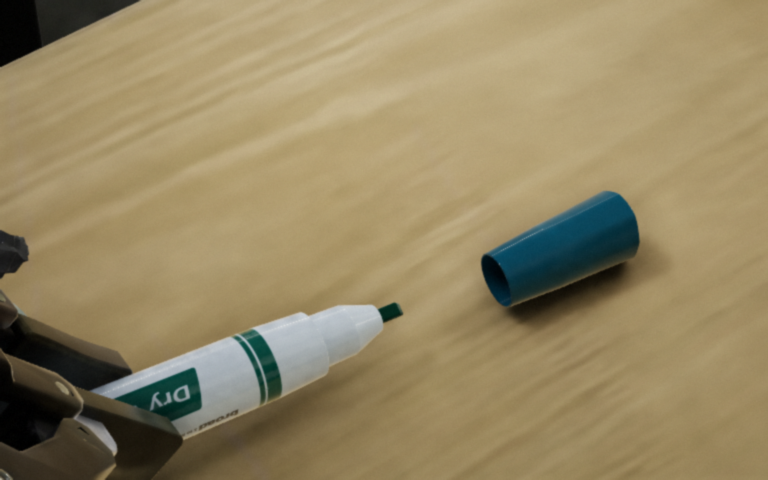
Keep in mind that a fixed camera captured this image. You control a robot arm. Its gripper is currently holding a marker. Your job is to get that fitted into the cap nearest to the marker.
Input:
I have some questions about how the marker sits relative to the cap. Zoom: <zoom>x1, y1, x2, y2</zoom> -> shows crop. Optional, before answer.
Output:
<zoom>220, 140, 510, 430</zoom>
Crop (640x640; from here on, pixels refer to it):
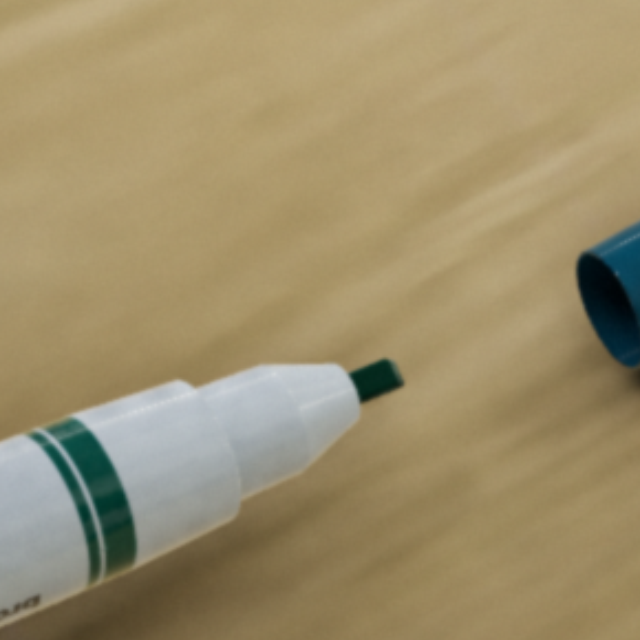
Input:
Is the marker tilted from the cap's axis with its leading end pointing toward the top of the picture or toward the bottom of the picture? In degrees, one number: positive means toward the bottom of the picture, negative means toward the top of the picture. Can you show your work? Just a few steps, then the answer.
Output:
Leading end at (404, 369)
30 mm back along its center line: (155, 471)
If it were straight, that would be at (154, 483)
The difference has a component of 11.4 px toward the top of the picture
At about 9.71 px/mm, that's 11.4 / 9.71 = 1.2 mm
Its rear end leans asin(1.2 / 30) = 2° that way, so its leading end points toward the bottom of the picture
Final answer: +2
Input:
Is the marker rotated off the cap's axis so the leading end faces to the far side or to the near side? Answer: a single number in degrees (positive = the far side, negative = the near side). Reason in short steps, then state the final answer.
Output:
Leading end at (404, 369)
30 mm back along its center line: (155, 471)
If it were straight, that would be at (154, 483)
The difference has a component of 5.1 px to the near side
At about 2.81 px/mm, that's 5.1 / 2.81 = 1.8 mm
Its rear end leans asin(1.8 / 30) = 3° that way, so its leading end points to the far side
Final answer: +3
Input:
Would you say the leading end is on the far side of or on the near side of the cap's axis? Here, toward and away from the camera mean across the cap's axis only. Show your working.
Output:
Leading end at (404, 369), cap at (609, 310)
Gap along the axis ≈ 24.8 mm
Pushed straight in, it lands at (605, 276)
Its miss has a component of 9.9 px to the near side
Scale that way ≈ 3.4 px/mm
Offset = 9.9 / 3.4 = 2.9 mm
Final answer: Near side
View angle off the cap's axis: 69°
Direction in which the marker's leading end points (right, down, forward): [0.86, -0.34, 0.39]
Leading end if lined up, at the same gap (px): (409, 402)
